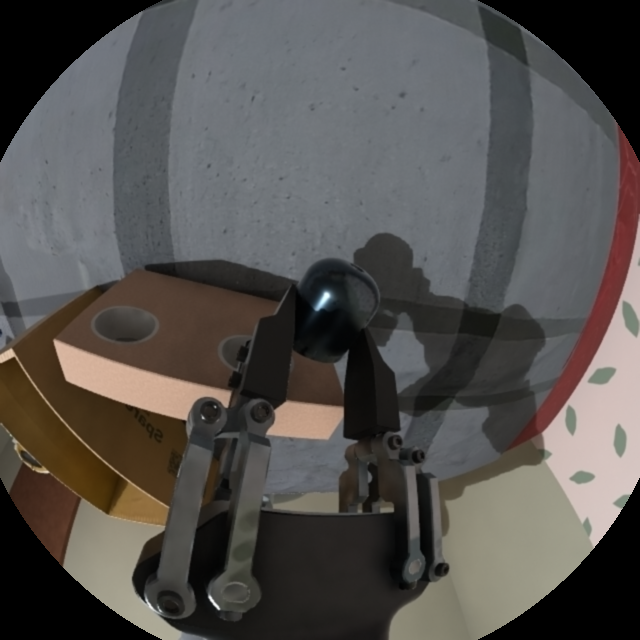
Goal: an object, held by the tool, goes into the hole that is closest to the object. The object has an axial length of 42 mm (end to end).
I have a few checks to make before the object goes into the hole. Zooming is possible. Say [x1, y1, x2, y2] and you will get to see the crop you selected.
[170, 210, 440, 480]
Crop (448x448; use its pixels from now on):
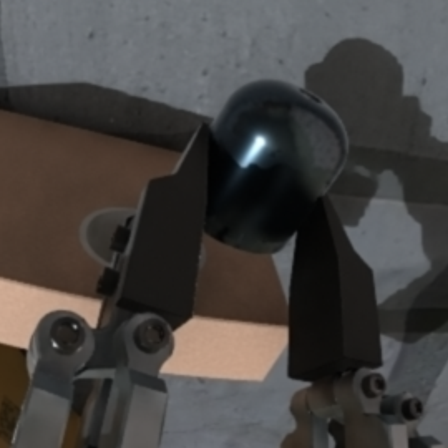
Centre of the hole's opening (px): (143,240)
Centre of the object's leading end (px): (232,213)
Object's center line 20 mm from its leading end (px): (267,161)
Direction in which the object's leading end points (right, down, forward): [-0.50, 0.76, 0.43]
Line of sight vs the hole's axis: 52 degrees
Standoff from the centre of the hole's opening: 21.7 mm
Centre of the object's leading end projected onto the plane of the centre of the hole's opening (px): (211,267)

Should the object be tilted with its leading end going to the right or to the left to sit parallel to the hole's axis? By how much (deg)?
10 degrees right

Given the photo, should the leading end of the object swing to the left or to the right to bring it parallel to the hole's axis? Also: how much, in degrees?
10 degrees right

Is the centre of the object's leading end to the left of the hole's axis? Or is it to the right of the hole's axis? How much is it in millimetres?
23.5 mm right

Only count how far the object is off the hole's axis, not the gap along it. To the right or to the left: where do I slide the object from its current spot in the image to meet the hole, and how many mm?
To the left, 23.5 mm
